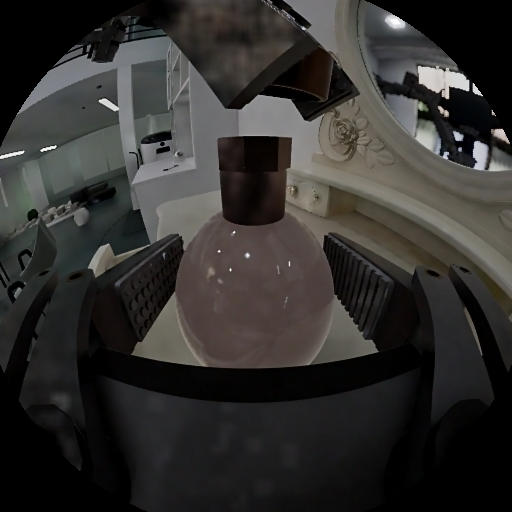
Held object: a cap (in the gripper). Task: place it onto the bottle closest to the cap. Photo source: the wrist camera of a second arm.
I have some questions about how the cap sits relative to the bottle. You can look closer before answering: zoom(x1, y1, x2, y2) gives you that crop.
zoom(160, 10, 360, 210)
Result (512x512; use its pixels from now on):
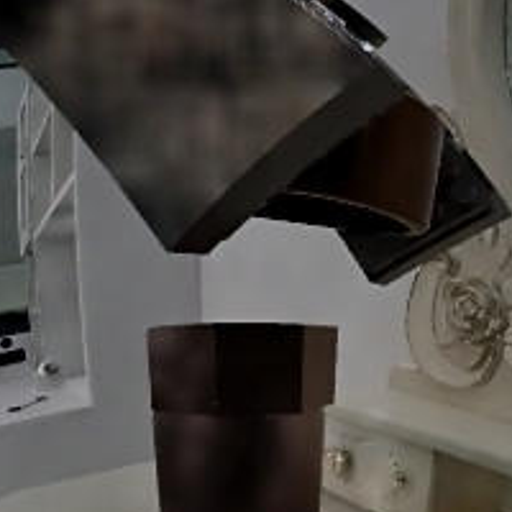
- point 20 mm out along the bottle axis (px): (236, 172)
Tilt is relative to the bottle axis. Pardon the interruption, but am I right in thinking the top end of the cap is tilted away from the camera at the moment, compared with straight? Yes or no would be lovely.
No
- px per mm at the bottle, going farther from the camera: 0.5
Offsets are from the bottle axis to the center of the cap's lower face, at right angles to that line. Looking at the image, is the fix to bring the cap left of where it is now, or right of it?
The fix is to bring it left.
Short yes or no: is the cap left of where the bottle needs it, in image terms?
No
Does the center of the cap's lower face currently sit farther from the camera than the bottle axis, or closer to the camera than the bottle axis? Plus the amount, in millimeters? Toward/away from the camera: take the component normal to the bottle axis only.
Can't tell exactly from this view: somewhere between 8.0 mm closer and 15.0 mm farther. A closer look or another angle would help.
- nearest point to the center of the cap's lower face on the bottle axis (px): (236, 213)
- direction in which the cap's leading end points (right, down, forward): [-0.11, 0.75, 0.66]
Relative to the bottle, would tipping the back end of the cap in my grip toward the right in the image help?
No
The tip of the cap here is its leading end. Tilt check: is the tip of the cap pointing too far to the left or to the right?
left
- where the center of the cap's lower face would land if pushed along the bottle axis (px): (299, 323)
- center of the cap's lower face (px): (300, 211)
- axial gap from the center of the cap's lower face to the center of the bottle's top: 14.3 mm
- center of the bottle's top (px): (237, 322)
